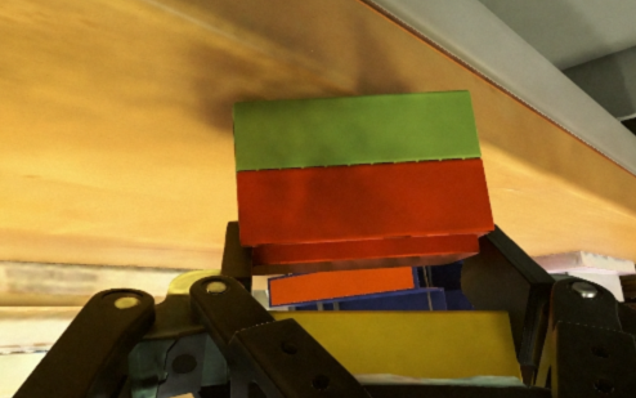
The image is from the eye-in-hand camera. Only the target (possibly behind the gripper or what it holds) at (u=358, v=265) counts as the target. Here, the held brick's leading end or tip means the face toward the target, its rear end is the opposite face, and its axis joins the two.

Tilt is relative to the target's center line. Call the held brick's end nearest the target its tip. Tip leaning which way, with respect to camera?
Away from the camera.
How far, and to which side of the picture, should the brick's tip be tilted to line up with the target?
2° to the left
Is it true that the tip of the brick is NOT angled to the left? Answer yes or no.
yes
